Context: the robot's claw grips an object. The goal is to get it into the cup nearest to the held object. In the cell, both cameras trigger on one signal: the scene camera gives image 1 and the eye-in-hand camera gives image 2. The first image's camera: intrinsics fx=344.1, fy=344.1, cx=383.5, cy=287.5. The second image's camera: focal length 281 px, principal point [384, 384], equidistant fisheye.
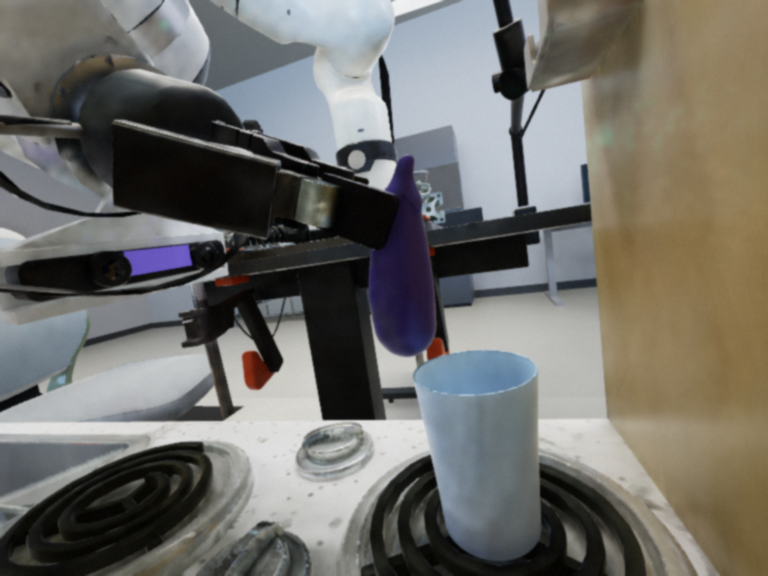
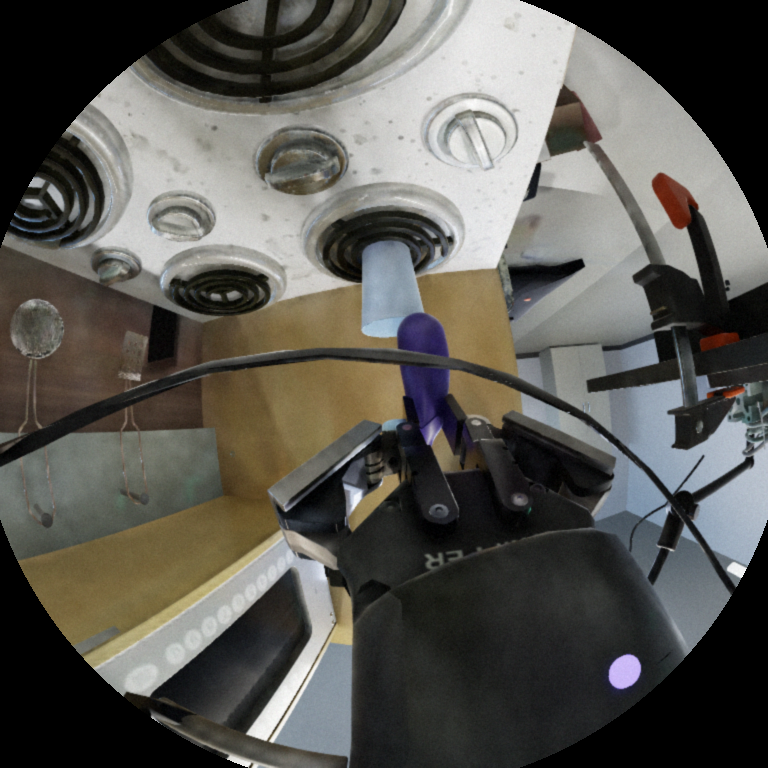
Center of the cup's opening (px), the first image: [472, 369]
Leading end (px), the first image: [408, 355]
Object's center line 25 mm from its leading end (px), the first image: [405, 303]
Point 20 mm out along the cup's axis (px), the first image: [466, 320]
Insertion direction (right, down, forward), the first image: [0.15, 0.98, 0.11]
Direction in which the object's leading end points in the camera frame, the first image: [0.07, 0.99, 0.13]
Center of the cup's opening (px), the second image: [394, 328]
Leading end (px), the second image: [417, 313]
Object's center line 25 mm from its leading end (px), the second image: [422, 351]
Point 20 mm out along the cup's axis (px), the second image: [397, 354]
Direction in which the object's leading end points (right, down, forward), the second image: [-0.10, -0.99, 0.02]
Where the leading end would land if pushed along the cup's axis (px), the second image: [417, 311]
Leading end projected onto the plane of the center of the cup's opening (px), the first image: [408, 357]
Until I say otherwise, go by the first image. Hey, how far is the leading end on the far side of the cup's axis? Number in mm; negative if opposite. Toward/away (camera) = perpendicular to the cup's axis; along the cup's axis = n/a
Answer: 23.0
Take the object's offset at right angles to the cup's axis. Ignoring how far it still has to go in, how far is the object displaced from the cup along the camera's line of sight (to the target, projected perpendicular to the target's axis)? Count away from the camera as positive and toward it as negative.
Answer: +23.0 mm
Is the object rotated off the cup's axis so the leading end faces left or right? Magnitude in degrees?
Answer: Left, 5 degrees
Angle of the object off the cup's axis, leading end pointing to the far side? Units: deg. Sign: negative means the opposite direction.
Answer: 1
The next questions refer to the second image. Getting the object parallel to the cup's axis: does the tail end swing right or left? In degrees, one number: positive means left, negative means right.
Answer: 0
